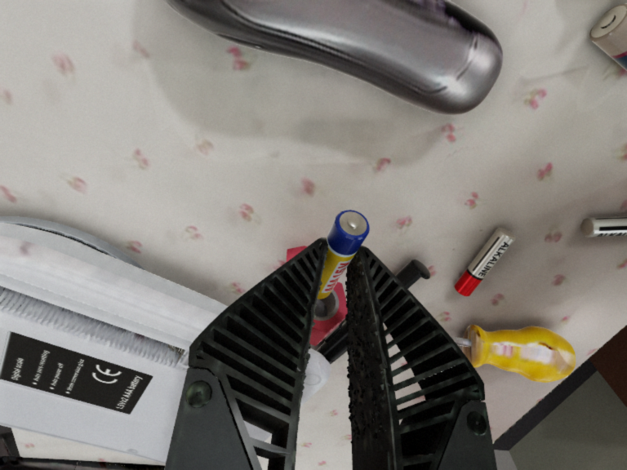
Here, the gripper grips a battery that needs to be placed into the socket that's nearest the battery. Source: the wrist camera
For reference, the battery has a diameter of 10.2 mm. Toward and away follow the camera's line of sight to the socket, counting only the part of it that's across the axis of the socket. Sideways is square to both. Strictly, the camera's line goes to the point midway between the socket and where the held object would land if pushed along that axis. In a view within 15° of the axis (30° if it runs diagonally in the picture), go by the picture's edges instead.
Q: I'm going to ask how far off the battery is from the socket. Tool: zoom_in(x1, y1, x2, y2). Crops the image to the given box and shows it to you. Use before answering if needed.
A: zoom_in(240, 230, 350, 340)
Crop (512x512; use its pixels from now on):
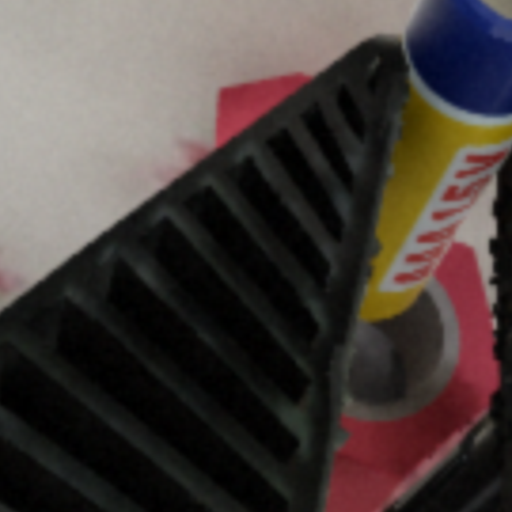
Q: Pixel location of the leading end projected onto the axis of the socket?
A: (392, 297)
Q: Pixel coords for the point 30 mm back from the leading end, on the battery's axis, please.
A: (463, 81)
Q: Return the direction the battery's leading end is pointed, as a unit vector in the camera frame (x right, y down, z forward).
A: [-0.22, 0.53, 0.82]
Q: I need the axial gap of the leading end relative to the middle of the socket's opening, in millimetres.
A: 8.2 mm
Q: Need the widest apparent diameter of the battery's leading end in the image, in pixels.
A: 125 px
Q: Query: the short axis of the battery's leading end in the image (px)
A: 111 px
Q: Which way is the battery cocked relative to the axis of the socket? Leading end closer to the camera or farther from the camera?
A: Closer
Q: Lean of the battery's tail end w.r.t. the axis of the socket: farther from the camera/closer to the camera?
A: Farther
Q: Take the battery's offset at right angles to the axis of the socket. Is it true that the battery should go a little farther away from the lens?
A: No
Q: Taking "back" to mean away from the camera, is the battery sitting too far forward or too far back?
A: too far back
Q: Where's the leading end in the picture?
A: (362, 265)
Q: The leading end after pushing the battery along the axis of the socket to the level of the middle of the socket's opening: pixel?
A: (342, 300)
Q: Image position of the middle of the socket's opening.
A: (371, 331)
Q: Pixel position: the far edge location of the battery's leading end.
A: (390, 219)
